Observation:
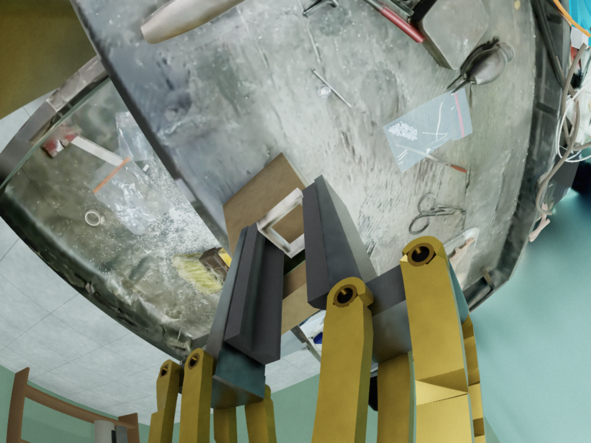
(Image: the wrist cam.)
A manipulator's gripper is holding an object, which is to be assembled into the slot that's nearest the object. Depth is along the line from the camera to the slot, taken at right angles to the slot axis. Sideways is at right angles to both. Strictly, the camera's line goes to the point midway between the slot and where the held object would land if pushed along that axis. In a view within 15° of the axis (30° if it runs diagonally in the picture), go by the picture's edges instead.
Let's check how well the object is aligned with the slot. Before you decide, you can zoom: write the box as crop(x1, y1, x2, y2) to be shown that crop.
crop(240, 160, 390, 310)
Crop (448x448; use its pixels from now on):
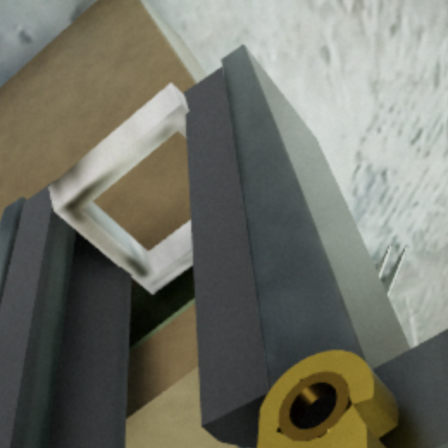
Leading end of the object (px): (209, 237)
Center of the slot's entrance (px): (160, 298)
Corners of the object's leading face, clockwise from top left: (145, 271), (267, 179), (278, 201), (152, 294)
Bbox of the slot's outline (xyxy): [86, 223, 241, 371]
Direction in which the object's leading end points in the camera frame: [0.60, 0.51, 0.62]
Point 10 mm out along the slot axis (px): (125, 272)
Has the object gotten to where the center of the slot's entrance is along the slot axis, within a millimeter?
Yes
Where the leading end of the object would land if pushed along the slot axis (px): (211, 238)
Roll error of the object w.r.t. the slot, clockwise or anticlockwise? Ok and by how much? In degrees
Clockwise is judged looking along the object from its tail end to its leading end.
Clockwise, 4°
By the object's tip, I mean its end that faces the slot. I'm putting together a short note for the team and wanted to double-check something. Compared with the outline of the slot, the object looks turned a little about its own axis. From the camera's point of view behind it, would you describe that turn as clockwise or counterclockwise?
Clockwise
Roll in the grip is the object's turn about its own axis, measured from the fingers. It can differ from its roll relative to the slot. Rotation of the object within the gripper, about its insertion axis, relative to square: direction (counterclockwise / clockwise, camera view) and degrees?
counterclockwise, 6°
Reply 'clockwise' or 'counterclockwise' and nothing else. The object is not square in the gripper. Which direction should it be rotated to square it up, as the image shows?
clockwise
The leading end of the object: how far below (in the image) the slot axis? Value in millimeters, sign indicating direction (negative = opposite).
-13.6
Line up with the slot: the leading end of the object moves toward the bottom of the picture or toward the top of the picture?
Down
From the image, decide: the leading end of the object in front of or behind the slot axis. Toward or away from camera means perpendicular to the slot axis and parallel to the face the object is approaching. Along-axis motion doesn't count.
In front
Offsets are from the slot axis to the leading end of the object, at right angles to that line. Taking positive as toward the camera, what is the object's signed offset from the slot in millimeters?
+0.7 mm
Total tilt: 1°
